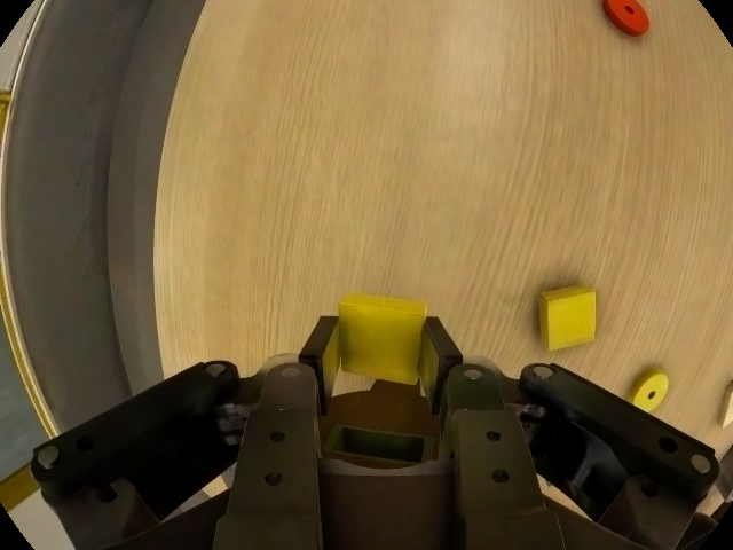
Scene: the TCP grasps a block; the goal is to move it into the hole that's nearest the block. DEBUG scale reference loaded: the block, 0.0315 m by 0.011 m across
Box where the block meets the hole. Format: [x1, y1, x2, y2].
[220, 220, 500, 500]
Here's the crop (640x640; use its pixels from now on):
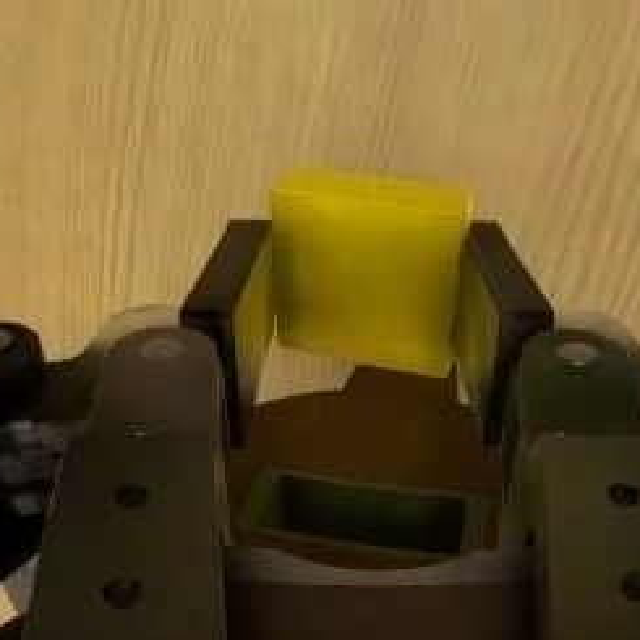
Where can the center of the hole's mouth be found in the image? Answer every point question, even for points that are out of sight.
(363, 514)
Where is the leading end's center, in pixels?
(367, 347)
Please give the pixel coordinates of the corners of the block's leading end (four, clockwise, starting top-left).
(297, 315), (458, 344), (447, 382), (275, 348)
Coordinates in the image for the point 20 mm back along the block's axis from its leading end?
(370, 253)
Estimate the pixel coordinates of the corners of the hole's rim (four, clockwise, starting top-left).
(280, 473), (467, 499), (460, 556), (255, 524)
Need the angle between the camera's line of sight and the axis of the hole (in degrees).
45 degrees
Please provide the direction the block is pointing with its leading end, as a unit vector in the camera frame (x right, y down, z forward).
[0.00, 0.94, 0.33]
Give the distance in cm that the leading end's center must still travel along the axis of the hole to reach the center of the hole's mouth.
2.30 cm
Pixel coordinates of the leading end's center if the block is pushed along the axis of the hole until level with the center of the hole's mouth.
(365, 444)
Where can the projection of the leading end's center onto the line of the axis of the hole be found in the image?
(366, 412)
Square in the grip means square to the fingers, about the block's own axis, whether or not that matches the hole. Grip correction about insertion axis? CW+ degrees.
-16°
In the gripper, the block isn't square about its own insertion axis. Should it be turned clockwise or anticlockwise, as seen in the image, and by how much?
anticlockwise, 16°
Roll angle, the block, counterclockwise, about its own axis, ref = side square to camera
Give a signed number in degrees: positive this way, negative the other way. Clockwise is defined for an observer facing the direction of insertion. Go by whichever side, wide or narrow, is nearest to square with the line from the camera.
-15
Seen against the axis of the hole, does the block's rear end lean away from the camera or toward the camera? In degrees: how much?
toward, 7 degrees
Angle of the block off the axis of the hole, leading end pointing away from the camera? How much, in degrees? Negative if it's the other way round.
7
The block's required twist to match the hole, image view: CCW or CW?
CCW
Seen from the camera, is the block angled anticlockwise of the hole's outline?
No
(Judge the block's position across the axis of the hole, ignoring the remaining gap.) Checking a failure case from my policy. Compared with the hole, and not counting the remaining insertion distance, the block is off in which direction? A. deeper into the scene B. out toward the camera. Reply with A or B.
A
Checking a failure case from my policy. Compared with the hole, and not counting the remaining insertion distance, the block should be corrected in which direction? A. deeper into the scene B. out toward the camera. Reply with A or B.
B
